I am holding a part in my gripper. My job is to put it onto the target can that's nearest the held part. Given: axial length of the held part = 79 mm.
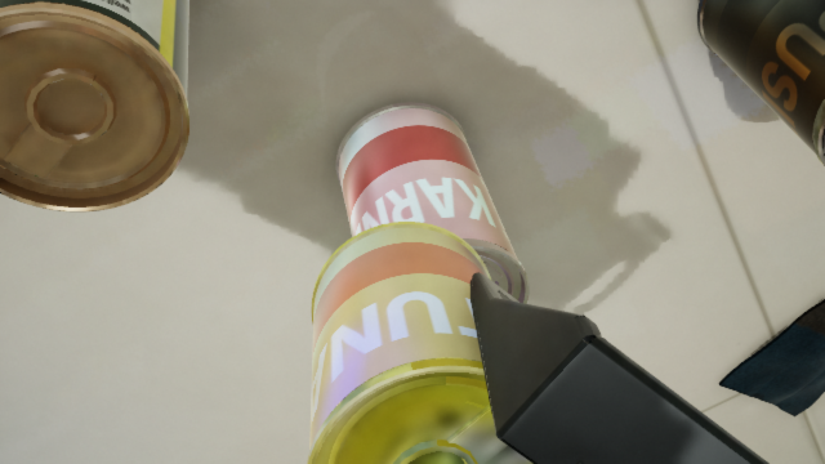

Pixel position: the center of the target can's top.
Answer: [450, 307]
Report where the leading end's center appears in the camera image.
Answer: [403, 306]
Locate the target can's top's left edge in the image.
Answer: [370, 331]
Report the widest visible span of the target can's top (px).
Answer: 166 px
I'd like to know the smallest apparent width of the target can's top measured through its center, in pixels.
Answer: 108 px
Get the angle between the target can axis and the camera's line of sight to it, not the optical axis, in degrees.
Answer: 50°
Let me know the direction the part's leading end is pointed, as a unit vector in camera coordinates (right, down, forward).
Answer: [-0.10, -0.37, 0.92]
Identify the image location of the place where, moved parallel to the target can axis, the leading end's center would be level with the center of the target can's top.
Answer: [395, 277]
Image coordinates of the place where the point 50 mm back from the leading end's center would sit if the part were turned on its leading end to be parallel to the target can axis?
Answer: [442, 454]
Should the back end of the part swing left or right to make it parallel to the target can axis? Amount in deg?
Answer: right, 1°
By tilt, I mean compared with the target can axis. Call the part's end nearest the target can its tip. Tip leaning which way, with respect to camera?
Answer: Away from the camera.
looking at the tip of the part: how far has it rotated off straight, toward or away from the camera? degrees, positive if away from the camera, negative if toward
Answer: +21°
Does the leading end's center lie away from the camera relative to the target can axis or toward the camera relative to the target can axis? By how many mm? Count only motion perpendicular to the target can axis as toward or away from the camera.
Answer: toward, 20.8 mm
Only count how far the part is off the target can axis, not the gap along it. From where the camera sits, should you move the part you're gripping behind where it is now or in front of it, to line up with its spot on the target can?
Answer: Behind
